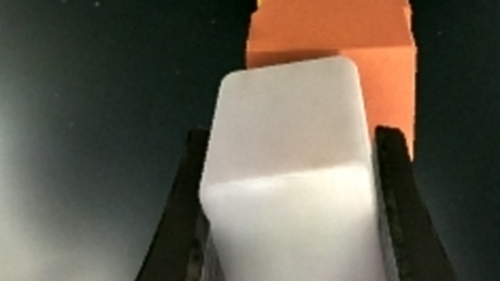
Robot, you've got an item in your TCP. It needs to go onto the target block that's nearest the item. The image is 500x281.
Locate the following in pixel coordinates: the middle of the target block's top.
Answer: [332, 122]
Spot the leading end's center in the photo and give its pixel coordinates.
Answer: [300, 129]
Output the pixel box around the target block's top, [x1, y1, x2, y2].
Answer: [243, 45, 417, 191]
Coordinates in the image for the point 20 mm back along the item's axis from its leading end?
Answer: [300, 202]
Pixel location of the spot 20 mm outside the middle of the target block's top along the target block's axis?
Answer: [335, 193]
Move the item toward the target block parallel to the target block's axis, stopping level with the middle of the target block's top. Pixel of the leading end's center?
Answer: [301, 121]
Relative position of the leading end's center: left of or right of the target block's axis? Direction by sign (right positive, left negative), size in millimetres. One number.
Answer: -6.4
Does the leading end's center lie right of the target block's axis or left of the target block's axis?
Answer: left
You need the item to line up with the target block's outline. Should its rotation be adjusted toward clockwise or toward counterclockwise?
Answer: It should be adjusted toward clockwise.
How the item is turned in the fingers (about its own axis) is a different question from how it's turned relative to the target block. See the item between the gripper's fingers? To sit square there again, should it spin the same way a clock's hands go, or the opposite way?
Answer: It should spin the same way as a clock's hands, by 9°.
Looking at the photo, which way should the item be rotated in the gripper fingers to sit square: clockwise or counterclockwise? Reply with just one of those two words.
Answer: clockwise
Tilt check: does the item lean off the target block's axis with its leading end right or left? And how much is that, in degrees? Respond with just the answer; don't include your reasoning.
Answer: 1 deg left
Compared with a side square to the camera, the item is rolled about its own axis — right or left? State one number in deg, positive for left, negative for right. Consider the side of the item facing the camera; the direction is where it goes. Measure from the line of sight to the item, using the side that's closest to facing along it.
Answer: 11
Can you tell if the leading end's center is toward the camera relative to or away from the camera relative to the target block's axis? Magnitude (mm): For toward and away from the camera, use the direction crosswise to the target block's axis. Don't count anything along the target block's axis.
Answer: 0.2 mm toward
